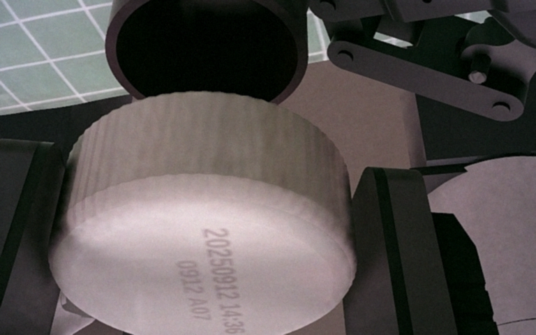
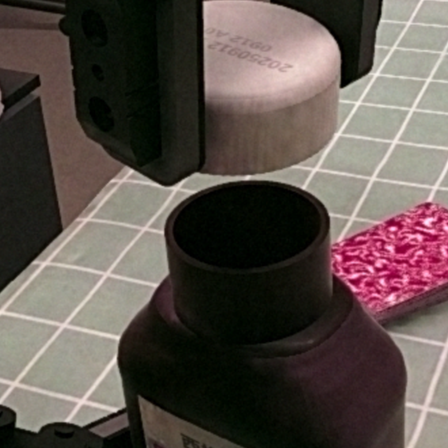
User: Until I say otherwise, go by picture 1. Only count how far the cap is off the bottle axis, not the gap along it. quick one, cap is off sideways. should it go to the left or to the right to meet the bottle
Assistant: to the left

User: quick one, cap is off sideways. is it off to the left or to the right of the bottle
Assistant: to the right

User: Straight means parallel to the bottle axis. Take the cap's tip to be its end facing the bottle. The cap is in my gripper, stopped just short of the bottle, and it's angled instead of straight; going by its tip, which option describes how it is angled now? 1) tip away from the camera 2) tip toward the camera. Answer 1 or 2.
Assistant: 1
